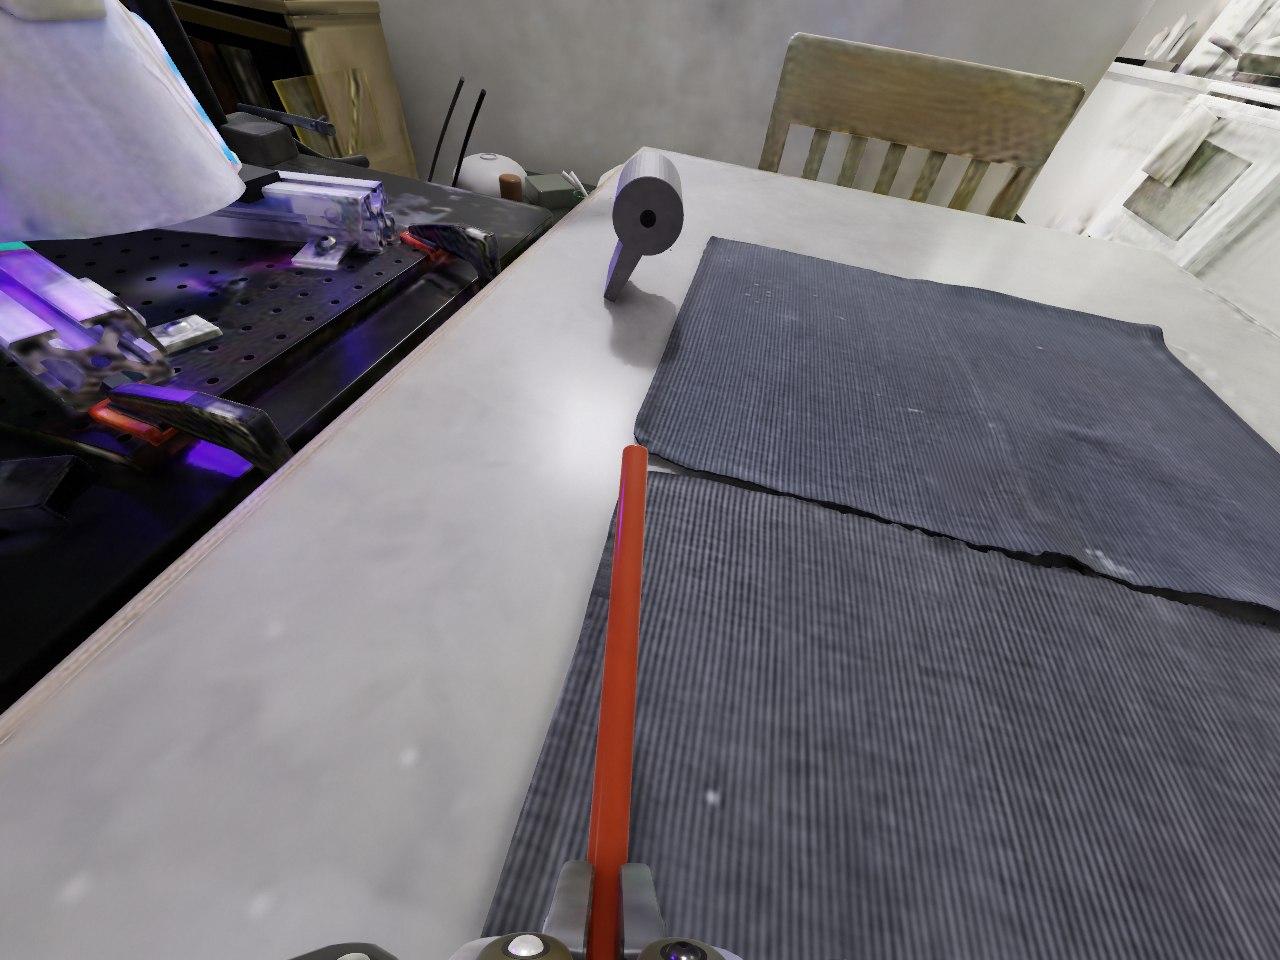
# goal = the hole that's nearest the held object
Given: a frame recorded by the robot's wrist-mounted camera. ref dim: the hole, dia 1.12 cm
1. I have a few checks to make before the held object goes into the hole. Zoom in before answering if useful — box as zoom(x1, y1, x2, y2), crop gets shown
zoom(390, 90, 950, 650)
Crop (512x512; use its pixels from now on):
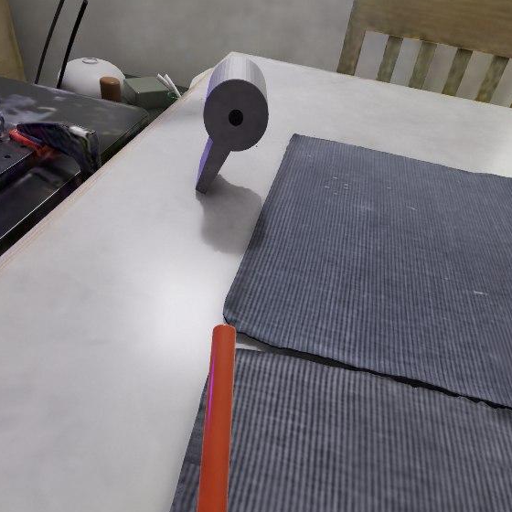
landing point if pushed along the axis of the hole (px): (236, 108)
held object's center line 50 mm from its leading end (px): (214, 470)

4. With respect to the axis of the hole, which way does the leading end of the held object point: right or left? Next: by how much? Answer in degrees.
right, 1°

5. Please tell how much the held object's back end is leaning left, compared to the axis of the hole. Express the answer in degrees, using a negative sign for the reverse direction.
1
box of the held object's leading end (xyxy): [212, 323, 236, 337]
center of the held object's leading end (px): (224, 330)
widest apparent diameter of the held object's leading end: 24 px
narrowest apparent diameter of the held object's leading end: 13 px

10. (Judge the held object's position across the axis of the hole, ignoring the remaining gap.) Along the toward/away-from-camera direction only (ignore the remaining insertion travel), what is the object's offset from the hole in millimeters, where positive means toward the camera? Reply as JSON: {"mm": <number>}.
{"mm": 6.3}

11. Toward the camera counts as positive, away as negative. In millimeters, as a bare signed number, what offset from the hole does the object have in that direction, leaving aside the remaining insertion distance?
6.3
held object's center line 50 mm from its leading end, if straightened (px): (217, 459)
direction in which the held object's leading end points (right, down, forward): [0.05, -0.86, 0.50]
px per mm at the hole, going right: 1.3
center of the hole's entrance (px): (235, 117)

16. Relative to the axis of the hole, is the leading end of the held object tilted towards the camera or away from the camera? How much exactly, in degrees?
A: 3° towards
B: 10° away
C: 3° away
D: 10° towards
D
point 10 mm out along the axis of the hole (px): (235, 122)
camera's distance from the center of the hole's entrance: 34.5 cm
